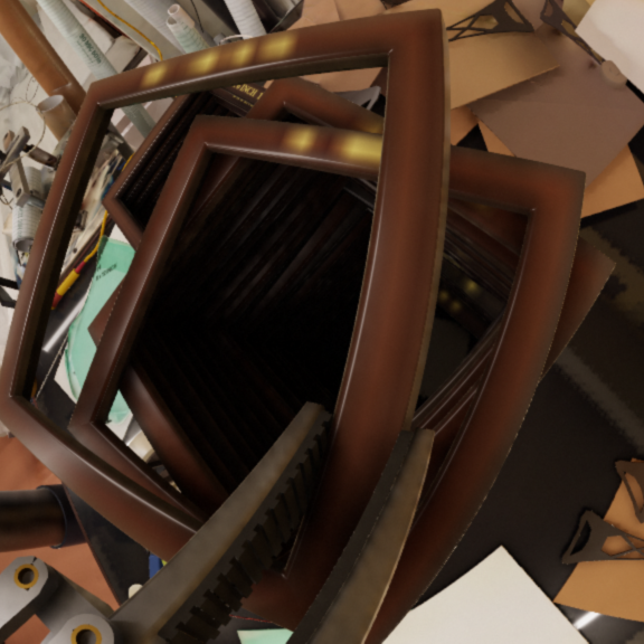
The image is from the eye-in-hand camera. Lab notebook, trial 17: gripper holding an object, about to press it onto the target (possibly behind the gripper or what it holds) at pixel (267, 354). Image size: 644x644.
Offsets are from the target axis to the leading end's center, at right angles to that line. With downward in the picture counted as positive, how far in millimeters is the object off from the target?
-19.4 mm

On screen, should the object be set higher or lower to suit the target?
lower

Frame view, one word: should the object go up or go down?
down

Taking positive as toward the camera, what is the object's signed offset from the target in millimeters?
-30.0 mm

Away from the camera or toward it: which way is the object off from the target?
away

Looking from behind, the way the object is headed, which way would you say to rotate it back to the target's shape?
Clockwise.

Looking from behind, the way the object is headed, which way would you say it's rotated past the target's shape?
Counterclockwise.

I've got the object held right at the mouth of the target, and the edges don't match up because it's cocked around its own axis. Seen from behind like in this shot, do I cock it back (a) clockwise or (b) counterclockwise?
a
